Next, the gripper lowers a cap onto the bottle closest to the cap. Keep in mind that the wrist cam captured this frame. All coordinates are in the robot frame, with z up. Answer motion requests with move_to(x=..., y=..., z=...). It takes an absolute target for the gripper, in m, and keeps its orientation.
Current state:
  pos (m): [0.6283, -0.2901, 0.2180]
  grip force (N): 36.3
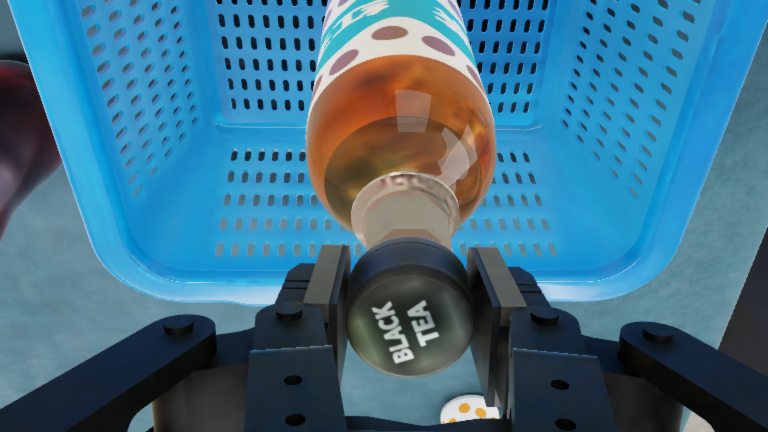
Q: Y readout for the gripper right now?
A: -0.2901 m

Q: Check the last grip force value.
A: 36.3 N
